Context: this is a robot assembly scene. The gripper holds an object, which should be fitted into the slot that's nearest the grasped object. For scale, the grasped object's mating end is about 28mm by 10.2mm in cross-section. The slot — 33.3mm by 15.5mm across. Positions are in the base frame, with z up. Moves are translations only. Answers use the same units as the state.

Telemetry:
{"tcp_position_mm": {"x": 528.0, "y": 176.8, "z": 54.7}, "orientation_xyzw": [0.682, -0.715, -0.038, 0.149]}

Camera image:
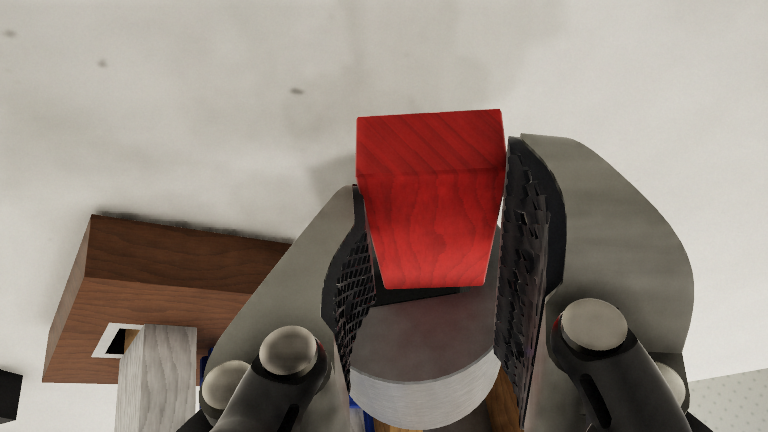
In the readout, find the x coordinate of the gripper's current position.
528.0 mm

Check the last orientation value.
[0.682, -0.715, -0.038, 0.149]
